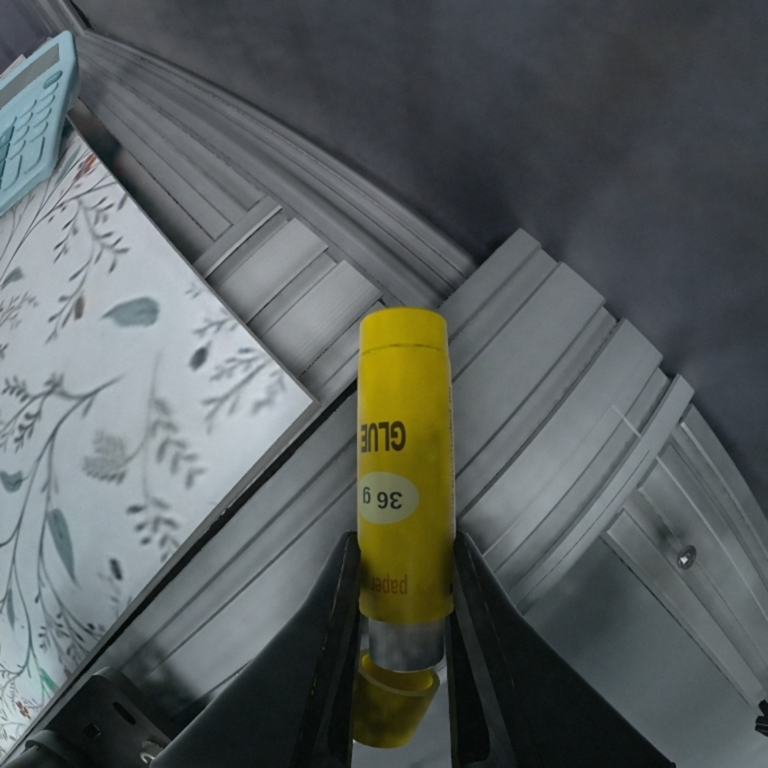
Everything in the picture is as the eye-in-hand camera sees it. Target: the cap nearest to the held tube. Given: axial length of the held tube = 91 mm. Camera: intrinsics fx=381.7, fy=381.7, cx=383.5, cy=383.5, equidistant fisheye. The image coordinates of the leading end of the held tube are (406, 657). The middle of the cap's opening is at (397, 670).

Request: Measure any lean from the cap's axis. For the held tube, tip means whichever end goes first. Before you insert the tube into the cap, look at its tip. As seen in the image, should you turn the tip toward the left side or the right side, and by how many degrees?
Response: The left side, 19 degrees
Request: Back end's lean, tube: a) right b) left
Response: b
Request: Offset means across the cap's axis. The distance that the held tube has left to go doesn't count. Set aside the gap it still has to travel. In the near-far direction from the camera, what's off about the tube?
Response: It's too near the camera.
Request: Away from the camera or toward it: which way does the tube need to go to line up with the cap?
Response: away
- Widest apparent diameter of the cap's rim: 74 px
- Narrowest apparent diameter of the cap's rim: 34 px
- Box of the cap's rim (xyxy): [361, 651, 432, 691]
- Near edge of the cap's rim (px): (389, 687)
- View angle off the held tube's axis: 63°
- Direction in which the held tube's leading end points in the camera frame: [0.01, 0.97, -0.24]
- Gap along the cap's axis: 7.9 mm
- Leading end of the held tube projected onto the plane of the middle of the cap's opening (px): (396, 679)
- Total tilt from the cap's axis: 19°
